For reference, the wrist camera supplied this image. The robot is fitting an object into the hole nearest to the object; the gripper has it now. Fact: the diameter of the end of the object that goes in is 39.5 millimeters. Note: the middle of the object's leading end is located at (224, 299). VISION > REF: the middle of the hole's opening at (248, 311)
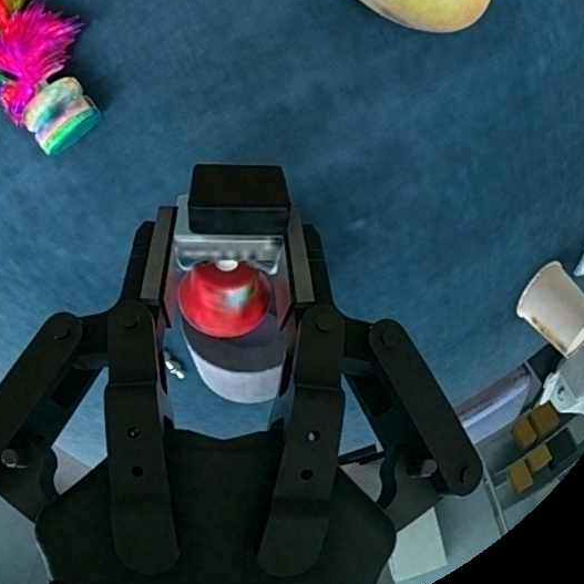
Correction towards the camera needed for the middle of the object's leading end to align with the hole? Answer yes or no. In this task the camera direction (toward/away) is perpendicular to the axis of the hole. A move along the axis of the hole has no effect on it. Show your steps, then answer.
Leading end at (224, 299), hole at (248, 311)
Gap along the axis ≈ 19.6 mm
Pushed straight in, it lands at (227, 320)
Its miss has a component of 6.9 px towards the camera
Scale that way ≈ 1.71 px/mm
Offset = 6.9 / 1.71 = 4.0 mm
So: no
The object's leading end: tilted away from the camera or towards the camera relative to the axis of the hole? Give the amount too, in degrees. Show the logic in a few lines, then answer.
Leading end at (224, 299)
50 mm back along its center line: (228, 216)
If it were straight, that would be at (210, 216)
The difference has a component of 1.4 px towards the camera
At about 2.0 px/mm, that's 1.4 / 2.0 = 0.7 mm
Its back end leans asin(0.7 / 50) = 1° that way, so its leading end points away from the camera
So: away, 1 deg
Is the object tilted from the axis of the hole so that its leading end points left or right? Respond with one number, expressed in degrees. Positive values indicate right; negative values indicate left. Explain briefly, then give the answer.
Leading end at (224, 299)
50 mm back along its center line: (228, 216)
If it were straight, that would be at (210, 216)
The difference has a component of 17.9 px right
At about 3.0 px/mm, that's 17.9 / 3.0 = 6.0 mm
Its back end leans asin(6.0 / 50) = 7° that way, so its leading end points left
So: -7
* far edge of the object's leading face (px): (221, 265)
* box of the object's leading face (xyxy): [180, 265, 268, 338]
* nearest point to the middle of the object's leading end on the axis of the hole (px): (247, 289)
